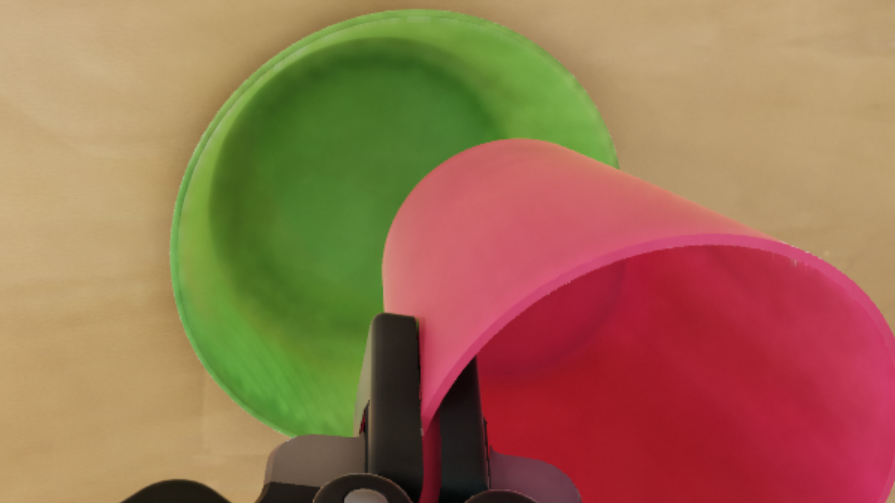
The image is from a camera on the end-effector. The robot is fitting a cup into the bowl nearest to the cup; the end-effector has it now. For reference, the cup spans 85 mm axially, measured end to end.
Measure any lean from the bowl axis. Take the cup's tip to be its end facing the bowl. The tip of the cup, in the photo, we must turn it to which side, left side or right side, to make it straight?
left
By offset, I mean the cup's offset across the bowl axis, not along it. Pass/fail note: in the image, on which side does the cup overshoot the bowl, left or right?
Right
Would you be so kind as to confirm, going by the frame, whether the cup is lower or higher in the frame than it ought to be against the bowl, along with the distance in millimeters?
Higher, 9.9 mm
